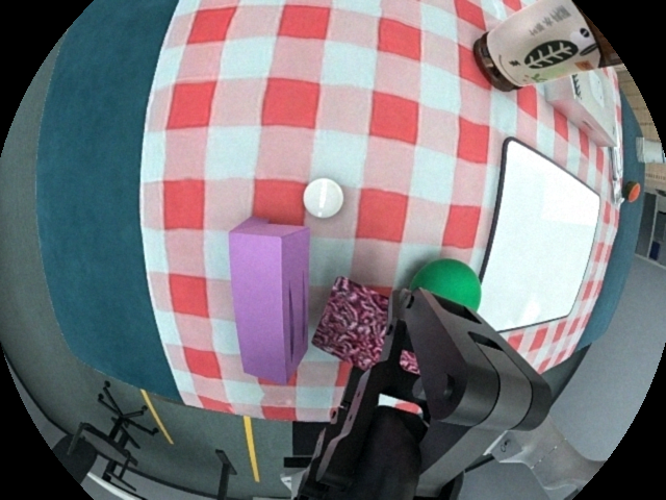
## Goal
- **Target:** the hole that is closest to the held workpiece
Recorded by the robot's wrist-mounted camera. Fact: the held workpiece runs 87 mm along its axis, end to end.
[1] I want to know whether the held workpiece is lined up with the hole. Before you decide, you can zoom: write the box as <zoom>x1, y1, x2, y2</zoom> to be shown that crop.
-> <zoom>290, 230, 440, 380</zoom>
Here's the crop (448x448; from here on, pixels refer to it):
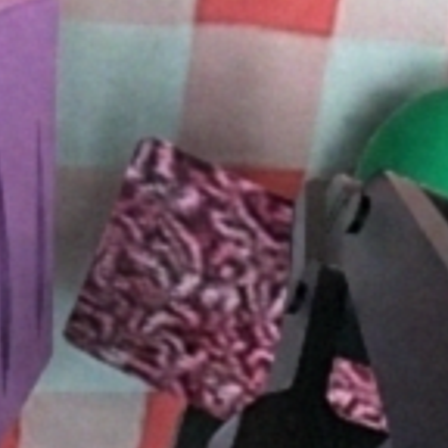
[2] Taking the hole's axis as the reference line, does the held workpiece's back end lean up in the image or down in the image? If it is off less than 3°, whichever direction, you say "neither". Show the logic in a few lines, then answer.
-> Leading end at (99, 241)
30 mm back along its center line: (224, 302)
If it were straight, that would be at (237, 261)
The difference has a component of 42.7 px down in the image
At about 4.68 px/mm, that's 42.7 / 4.68 = 9.1 mm
Its back end leans asin(9.1 / 30) = 18° that way, so its leading end points up in the image
Final answer: Down
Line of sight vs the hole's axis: 72°
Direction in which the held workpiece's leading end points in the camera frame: [-0.89, -0.40, 0.23]
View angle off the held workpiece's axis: 81°
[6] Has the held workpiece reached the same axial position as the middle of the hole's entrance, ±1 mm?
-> No
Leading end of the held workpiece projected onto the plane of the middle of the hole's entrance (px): (41, 231)
